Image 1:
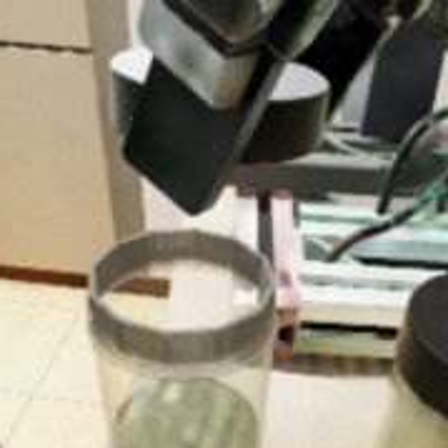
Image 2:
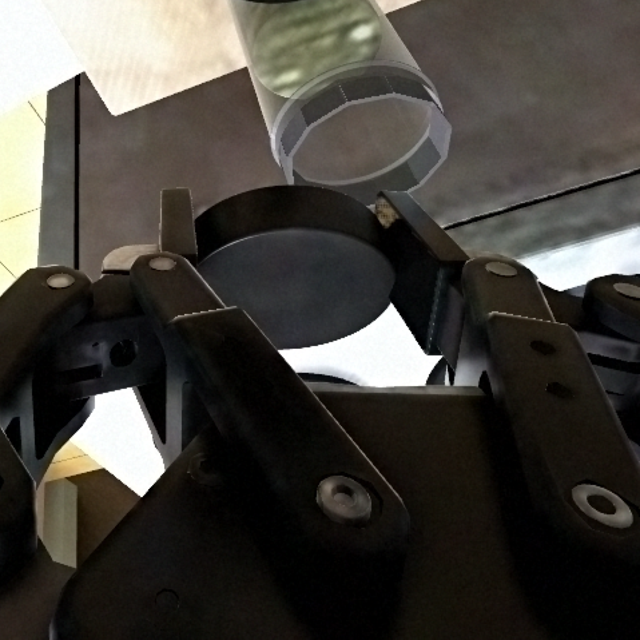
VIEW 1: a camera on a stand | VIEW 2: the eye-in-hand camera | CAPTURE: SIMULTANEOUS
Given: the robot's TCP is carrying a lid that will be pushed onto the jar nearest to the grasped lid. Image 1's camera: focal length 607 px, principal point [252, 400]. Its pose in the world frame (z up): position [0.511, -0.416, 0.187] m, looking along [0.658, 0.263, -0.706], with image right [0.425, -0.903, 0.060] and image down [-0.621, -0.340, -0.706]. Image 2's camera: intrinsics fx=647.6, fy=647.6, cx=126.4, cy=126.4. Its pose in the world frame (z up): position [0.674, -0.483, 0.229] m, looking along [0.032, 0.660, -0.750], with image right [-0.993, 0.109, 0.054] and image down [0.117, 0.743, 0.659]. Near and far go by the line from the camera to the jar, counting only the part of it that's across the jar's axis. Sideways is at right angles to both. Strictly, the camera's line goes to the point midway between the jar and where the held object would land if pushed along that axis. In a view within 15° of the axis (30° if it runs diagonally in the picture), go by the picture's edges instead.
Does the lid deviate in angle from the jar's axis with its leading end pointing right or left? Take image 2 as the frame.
right
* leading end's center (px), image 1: [218, 127]
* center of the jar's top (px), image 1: [183, 275]
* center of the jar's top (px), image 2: [367, 157]
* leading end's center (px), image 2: [279, 253]
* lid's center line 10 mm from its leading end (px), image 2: [285, 287]
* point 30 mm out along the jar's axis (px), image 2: [409, 245]
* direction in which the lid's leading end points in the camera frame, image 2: [0.04, -0.67, 0.74]
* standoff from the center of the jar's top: 23.4 mm
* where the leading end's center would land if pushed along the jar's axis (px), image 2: [260, 185]
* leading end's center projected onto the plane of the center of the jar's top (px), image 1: [216, 216]
